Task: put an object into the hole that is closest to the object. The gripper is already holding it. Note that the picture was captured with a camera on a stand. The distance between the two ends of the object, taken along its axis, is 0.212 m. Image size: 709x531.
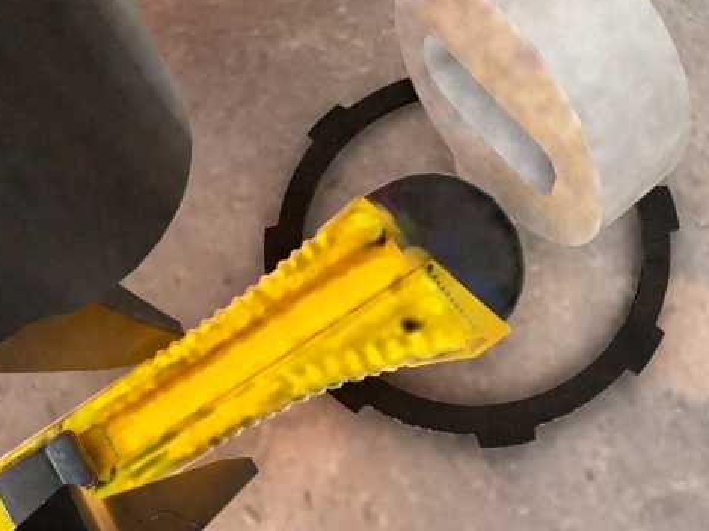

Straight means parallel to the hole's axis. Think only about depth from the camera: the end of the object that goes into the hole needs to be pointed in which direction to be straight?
Away from the camera

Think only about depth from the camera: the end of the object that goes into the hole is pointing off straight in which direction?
Toward the camera

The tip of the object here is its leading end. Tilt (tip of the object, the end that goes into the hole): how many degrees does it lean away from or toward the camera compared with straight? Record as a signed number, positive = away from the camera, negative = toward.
-5°

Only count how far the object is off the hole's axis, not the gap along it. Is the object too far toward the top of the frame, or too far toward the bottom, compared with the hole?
Too far toward the bottom

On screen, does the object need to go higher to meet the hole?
Yes

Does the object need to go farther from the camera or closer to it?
Closer to the camera, by 13.7 mm.

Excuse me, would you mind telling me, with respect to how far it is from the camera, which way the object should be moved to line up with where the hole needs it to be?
Nearer the camera

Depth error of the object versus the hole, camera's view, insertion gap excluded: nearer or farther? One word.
farther

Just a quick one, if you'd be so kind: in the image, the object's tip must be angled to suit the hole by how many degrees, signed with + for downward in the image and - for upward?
-2°
